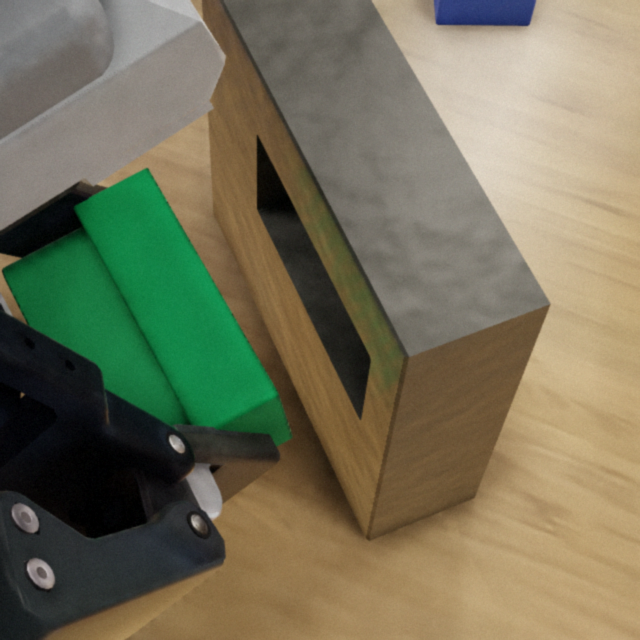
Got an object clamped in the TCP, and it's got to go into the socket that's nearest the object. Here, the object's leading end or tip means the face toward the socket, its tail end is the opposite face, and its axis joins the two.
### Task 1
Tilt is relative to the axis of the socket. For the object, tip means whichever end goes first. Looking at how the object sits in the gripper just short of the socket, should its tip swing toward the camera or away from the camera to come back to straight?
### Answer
Its tip should swing 6° away from the camera.
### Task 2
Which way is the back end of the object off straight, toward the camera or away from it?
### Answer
Away from the camera, by 6°.
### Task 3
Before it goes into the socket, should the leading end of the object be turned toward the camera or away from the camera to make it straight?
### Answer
away
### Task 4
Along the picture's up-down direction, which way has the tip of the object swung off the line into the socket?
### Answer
Upward
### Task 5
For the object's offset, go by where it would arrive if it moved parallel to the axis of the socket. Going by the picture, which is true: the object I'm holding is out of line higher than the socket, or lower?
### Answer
higher
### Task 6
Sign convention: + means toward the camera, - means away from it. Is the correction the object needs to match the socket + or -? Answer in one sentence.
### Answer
The correction is -.
